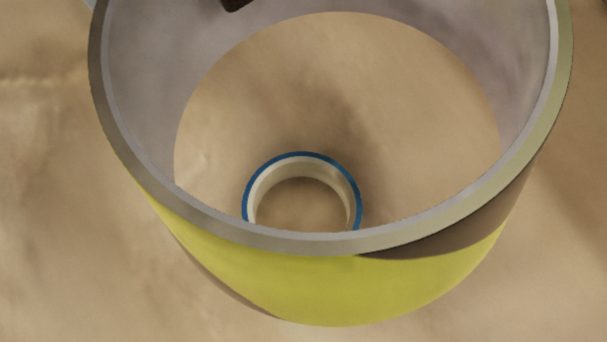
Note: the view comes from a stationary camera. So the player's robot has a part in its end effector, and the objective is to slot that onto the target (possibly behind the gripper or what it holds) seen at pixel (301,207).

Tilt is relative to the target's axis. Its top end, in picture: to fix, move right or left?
right
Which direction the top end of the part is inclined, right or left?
It is inclined to the left.
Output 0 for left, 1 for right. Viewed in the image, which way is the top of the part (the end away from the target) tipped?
0
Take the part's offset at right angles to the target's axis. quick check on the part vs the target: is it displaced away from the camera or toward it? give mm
away from the camera, 4 mm
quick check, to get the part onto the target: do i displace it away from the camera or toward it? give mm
toward the camera, 4 mm
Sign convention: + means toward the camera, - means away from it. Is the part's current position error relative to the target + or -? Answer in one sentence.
The error is -.
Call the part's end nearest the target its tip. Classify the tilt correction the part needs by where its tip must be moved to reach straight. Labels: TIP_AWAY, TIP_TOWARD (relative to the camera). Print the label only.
TIP_AWAY
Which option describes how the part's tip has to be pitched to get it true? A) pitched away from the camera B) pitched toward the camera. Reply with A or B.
A
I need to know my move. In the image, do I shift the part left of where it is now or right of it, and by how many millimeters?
Left of it, 7 mm
